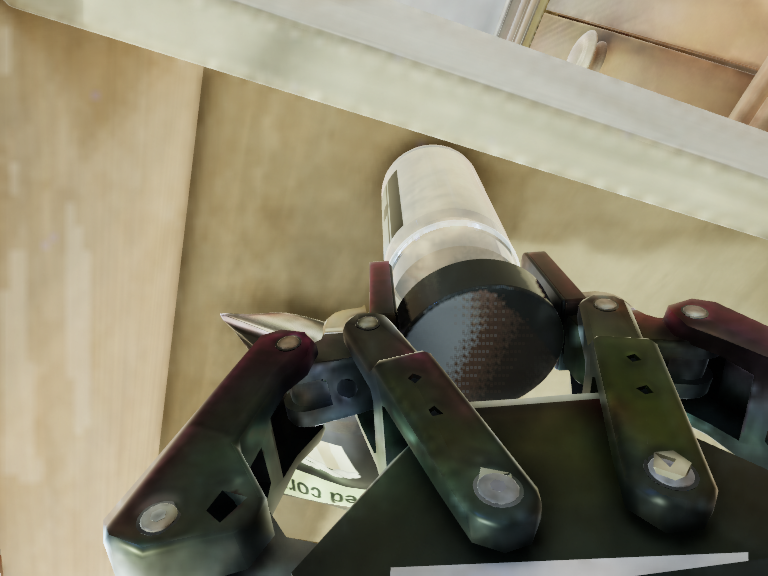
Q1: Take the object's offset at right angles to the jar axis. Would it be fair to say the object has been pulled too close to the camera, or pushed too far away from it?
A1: pushed
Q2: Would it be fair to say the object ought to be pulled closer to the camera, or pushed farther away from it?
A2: pulled
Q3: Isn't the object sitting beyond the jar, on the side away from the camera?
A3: Yes
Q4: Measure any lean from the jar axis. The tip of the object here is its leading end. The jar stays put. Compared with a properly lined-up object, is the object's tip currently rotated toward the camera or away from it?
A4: The tip is rotated 4° toward the camera.
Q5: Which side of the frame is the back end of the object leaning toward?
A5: Right
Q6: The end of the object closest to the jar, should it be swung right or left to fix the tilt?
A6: It should be swung right.
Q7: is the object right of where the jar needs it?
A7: yes
